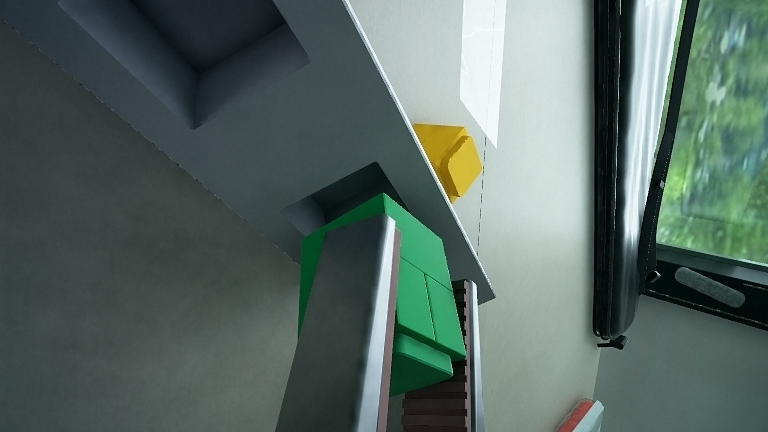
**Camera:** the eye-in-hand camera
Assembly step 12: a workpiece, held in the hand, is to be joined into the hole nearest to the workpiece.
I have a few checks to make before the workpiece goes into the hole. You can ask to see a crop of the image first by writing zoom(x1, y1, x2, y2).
zoom(220, 90, 550, 420)
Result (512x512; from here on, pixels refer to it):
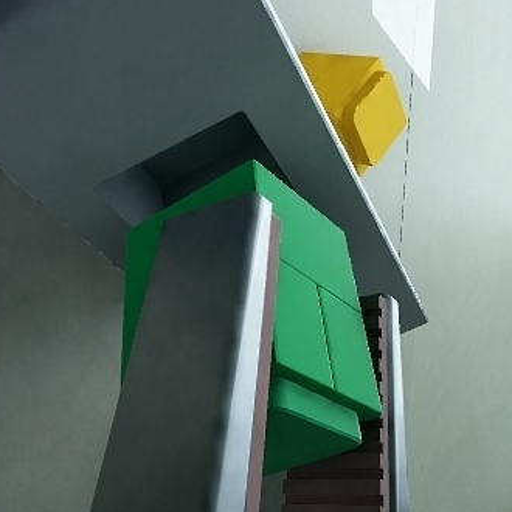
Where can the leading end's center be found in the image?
(238, 231)
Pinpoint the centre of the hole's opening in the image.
(205, 197)
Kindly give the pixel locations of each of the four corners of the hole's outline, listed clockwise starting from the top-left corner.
(90, 188), (242, 109), (305, 205), (175, 267)
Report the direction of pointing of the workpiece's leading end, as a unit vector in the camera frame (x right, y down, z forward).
[-0.09, -0.78, 0.62]
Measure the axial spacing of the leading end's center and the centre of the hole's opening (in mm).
7.6 mm
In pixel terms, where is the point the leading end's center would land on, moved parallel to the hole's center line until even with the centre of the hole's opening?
(230, 204)
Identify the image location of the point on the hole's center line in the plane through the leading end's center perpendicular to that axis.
(212, 225)
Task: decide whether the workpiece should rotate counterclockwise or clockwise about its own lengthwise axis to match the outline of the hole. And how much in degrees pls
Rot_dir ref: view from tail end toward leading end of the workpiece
clockwise, 14°
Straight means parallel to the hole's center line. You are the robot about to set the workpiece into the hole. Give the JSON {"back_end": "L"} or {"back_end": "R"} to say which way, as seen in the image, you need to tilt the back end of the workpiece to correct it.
{"back_end": "R"}
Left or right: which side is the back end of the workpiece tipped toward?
Left
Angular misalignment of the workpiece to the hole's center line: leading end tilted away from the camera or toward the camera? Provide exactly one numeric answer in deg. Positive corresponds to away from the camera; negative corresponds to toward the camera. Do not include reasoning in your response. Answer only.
-3
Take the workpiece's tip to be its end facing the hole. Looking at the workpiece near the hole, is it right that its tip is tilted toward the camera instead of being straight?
Yes
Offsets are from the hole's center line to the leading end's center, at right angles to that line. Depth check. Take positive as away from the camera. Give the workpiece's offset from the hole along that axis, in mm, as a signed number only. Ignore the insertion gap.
+4.2
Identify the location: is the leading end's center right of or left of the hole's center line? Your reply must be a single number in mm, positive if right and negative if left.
4.7
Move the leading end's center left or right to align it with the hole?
left
